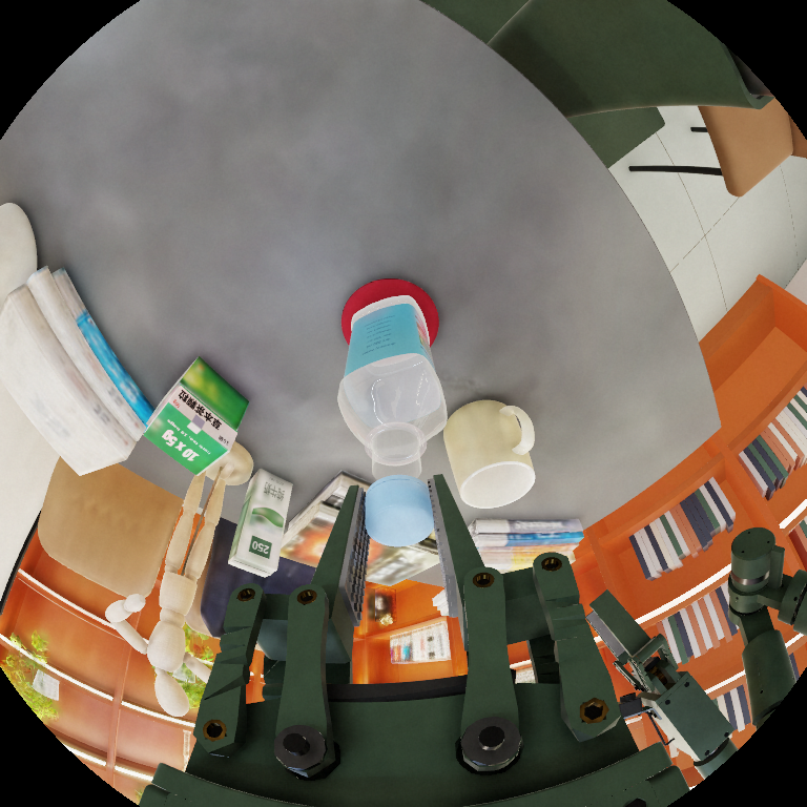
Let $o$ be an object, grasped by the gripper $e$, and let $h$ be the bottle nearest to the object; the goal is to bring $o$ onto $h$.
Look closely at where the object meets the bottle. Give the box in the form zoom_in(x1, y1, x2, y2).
zoom_in(320, 340, 520, 540)
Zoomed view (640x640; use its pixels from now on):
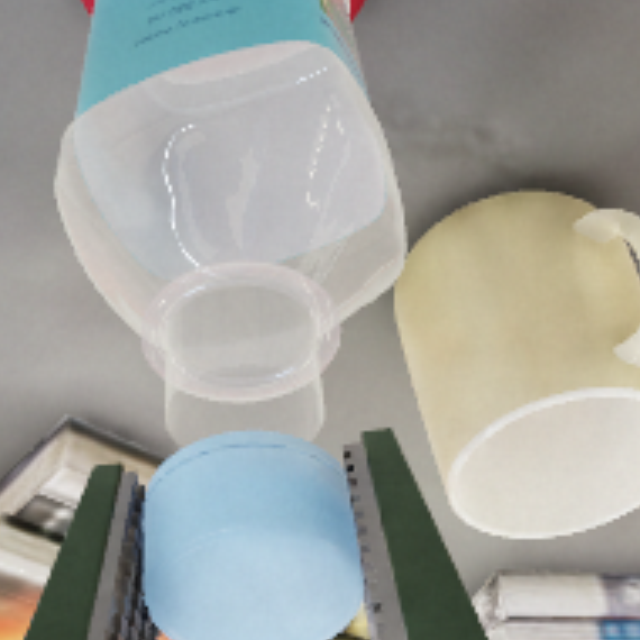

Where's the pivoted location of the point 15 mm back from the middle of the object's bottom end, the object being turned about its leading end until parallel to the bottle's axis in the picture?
(253, 590)

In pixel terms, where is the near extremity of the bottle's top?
(237, 265)

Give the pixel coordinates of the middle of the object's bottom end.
(248, 505)

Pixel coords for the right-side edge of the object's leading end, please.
(353, 498)

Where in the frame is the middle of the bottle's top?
(241, 339)

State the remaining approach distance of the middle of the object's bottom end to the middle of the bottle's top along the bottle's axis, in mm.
31 mm

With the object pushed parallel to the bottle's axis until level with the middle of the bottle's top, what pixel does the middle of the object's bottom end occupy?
(241, 353)

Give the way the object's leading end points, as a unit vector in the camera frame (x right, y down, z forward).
[-0.06, -0.50, 0.86]

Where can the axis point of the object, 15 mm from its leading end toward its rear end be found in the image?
(253, 581)

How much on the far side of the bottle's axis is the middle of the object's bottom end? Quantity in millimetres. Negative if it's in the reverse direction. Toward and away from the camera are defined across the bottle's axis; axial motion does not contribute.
4

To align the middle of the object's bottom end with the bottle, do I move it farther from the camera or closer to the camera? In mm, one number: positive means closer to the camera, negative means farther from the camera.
4

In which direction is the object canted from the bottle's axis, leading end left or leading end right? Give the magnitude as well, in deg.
Left, 0.6°

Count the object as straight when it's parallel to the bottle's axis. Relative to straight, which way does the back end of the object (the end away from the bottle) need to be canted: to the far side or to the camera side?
Far side

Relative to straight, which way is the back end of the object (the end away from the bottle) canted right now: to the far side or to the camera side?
Camera side
